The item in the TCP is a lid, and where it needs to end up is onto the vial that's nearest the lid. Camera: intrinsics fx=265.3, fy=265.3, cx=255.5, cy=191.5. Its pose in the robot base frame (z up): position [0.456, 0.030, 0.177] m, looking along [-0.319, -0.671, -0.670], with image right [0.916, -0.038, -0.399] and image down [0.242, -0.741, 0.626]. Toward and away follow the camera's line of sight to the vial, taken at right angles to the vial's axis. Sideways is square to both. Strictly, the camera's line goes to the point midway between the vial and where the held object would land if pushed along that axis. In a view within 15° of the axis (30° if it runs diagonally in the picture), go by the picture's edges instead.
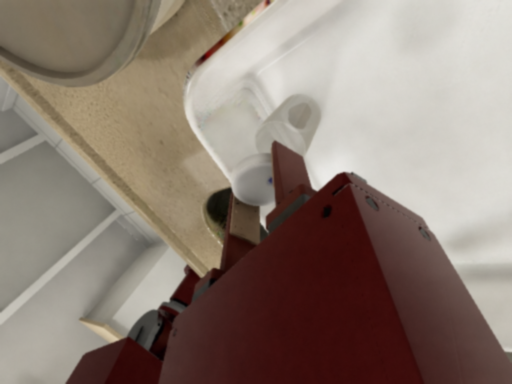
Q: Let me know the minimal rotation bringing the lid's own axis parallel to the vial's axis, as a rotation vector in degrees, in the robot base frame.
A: [-5, -28, 0]
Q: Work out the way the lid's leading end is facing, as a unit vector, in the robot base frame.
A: [-0.47, 0.09, -0.88]
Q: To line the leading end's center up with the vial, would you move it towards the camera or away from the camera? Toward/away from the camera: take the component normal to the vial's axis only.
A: Towards
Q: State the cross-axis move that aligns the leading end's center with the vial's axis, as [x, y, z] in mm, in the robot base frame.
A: [4.4, 12.7, 0.0]
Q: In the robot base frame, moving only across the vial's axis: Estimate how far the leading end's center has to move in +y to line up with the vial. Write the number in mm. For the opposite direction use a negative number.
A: 12.7
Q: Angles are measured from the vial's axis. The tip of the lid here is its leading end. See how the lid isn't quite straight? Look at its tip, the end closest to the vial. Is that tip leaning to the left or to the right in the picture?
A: Left
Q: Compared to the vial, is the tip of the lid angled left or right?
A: Left.
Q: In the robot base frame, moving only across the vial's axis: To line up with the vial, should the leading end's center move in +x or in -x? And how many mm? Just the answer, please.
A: +x, 4.4 mm
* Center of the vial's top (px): (279, 146)
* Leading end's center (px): (262, 177)
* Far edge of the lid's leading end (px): (250, 197)
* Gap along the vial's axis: 22.4 mm
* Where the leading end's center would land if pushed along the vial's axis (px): (273, 159)
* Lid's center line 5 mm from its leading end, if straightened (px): (259, 181)
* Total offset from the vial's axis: 13.4 mm
